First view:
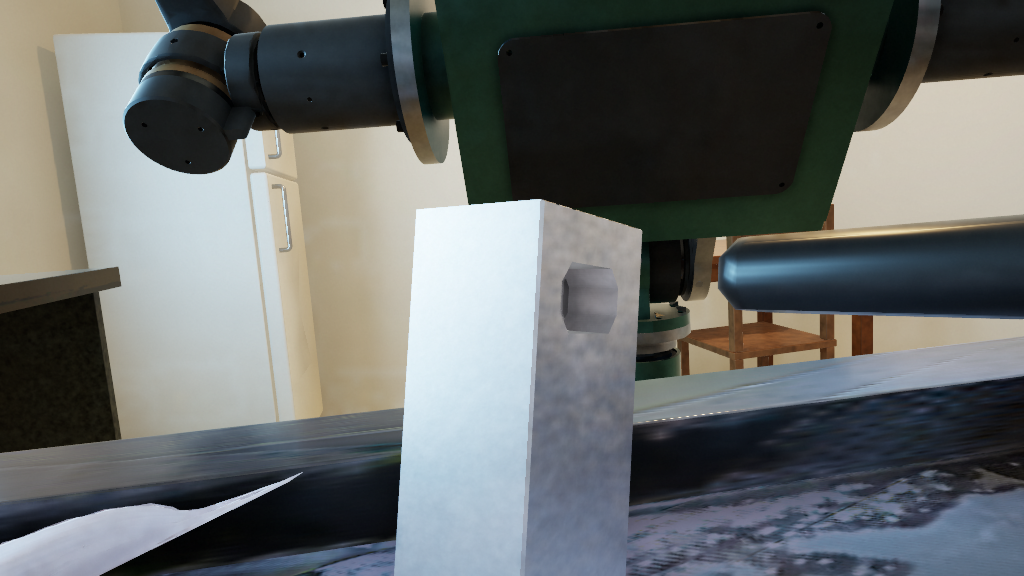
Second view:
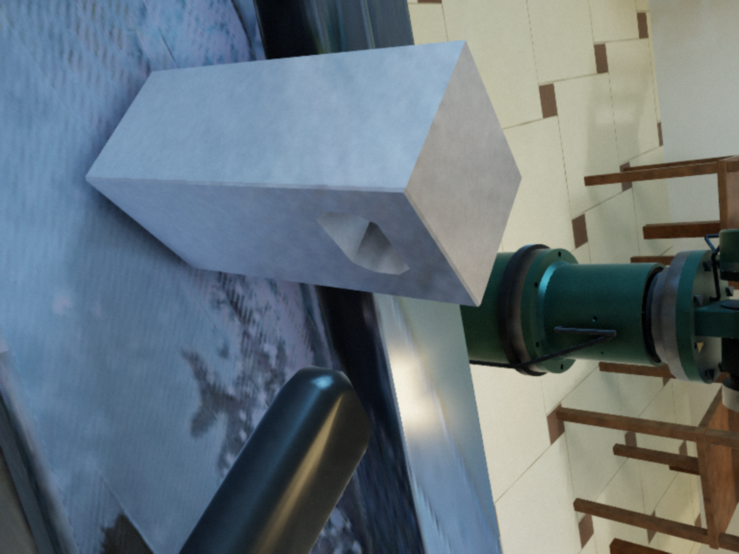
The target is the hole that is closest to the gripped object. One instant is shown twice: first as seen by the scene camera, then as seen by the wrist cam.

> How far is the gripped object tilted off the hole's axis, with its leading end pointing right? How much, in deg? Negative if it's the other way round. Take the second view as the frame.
8.8

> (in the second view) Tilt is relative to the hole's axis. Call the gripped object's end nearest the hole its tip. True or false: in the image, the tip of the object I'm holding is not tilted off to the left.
True

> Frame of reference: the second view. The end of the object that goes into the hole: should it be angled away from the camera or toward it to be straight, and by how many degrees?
Toward the camera, 13.7°

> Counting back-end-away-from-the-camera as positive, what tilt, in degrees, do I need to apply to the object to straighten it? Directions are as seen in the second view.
13.7 degrees
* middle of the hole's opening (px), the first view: (591, 299)
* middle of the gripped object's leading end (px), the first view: (735, 277)
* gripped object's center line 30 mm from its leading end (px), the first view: (961, 271)
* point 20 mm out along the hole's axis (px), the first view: (701, 303)
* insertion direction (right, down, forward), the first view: [-0.78, -0.02, 0.62]
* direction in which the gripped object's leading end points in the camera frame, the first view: [-0.58, 0.01, 0.81]
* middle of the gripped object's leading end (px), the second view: (342, 387)
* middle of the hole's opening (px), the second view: (363, 244)
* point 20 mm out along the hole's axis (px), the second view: (319, 350)
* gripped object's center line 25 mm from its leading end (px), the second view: (256, 531)
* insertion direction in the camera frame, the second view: [0.35, -0.86, 0.38]
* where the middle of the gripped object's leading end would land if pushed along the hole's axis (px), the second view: (393, 257)
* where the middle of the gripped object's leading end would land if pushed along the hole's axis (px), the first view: (601, 275)

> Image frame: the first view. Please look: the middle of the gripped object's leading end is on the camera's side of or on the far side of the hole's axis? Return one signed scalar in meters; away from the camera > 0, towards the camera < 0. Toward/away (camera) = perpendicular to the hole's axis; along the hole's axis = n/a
0.0035

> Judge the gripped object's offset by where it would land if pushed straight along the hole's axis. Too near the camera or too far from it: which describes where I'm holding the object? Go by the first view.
Too far from it.
